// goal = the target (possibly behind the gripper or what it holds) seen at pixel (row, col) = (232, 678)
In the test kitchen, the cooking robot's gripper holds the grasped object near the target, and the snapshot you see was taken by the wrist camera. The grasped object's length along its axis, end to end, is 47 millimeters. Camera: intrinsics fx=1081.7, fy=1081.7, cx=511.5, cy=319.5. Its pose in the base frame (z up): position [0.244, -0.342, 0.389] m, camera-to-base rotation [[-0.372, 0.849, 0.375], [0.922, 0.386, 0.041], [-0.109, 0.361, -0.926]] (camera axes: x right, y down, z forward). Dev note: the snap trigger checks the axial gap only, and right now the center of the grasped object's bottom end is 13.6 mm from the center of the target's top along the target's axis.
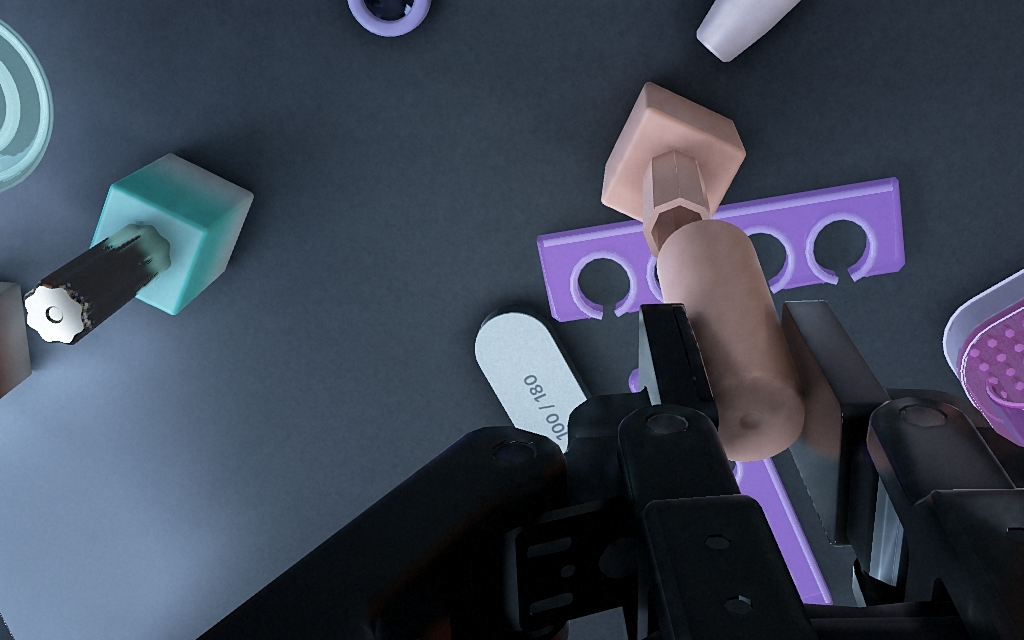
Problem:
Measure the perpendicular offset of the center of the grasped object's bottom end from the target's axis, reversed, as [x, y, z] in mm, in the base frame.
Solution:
[0.1, -4.9, 0.0]
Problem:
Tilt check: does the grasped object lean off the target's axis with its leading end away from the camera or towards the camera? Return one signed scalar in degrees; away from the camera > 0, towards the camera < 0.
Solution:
-12
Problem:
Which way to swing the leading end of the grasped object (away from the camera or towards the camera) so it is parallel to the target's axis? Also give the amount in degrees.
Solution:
12 deg away
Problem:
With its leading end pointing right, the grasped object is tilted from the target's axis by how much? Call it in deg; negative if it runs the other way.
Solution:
-3
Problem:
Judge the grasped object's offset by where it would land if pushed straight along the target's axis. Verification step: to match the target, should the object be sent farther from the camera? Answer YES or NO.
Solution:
NO
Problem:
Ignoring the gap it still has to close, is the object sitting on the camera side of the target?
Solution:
No
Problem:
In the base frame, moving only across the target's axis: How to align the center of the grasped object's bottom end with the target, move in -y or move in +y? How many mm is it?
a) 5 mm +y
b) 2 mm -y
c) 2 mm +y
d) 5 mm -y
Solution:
d
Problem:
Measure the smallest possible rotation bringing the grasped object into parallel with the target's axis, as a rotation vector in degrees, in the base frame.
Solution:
[9, -8, 0]
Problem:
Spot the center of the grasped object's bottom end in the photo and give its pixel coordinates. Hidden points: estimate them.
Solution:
(706, 263)
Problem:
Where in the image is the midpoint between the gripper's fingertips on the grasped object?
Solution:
(730, 359)
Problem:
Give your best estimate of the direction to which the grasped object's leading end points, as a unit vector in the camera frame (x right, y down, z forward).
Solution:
[0.01, -0.53, 0.85]
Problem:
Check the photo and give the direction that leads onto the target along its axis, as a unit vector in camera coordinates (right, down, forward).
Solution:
[0.11, -0.36, 0.93]
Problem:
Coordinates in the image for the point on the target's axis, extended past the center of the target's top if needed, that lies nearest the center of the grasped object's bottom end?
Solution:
(681, 253)
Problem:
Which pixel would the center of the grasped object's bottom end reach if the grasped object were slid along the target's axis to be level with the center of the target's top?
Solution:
(702, 241)
